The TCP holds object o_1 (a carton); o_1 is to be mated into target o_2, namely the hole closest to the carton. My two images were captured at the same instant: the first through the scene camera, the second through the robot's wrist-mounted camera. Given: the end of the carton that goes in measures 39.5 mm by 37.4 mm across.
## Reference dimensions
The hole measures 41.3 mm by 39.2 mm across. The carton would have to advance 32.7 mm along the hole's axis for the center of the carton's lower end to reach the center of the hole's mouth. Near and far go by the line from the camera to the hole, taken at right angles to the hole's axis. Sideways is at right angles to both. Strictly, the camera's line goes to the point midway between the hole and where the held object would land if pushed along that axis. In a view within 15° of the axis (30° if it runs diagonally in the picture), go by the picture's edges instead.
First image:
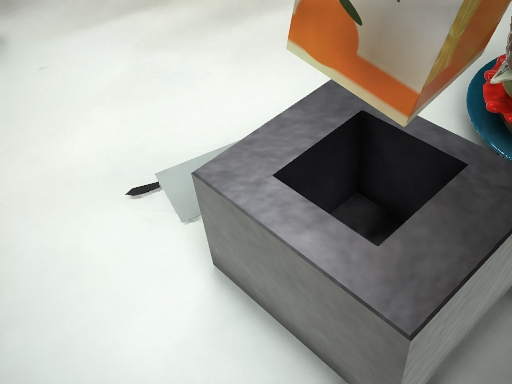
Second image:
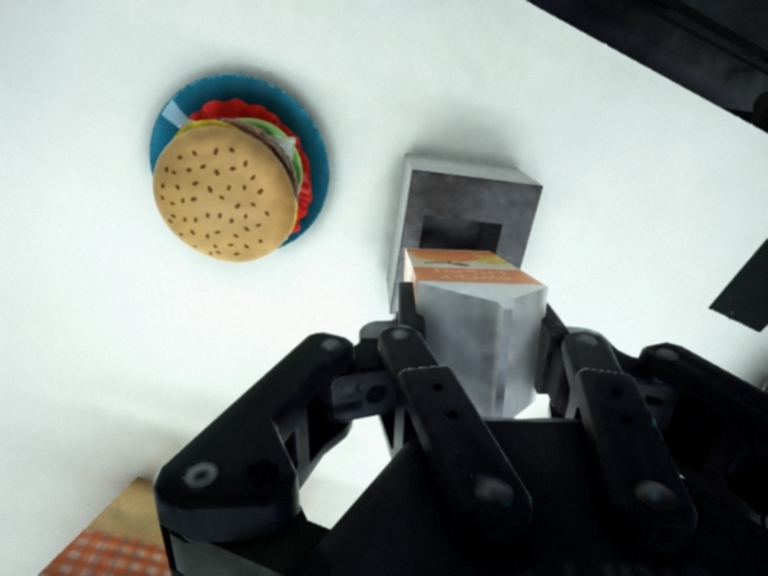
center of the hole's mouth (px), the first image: (369, 170)
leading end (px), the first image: (385, 52)
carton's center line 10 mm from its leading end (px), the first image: (398, 20)
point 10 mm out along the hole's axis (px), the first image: (371, 144)
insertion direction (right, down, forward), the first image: [0.09, 0.69, 0.72]
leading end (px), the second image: (445, 288)
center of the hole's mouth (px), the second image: (456, 255)
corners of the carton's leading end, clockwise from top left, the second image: (405, 248), (490, 250), (484, 327), (401, 325)
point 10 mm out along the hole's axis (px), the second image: (459, 262)
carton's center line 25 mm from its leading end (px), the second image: (453, 301)
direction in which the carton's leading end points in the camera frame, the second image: [0.00, -0.21, 0.98]
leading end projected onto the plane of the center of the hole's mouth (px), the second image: (435, 261)
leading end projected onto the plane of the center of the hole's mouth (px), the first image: (377, 145)
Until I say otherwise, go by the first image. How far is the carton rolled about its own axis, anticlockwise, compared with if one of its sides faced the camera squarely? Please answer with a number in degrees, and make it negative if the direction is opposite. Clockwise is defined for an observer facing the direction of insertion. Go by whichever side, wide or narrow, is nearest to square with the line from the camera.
-21
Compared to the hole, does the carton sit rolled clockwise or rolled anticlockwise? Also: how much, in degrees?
5 degrees anticlockwise
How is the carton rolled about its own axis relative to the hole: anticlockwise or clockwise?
anticlockwise
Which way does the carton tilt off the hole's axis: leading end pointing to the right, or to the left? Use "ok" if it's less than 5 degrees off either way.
left
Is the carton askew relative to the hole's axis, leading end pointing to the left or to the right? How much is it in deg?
13 degrees left
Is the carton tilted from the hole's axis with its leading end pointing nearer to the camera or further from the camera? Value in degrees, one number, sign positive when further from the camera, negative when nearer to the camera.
5
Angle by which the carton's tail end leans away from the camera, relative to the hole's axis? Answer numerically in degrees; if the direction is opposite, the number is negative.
-5
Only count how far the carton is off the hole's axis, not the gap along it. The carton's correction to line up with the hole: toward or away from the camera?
Toward
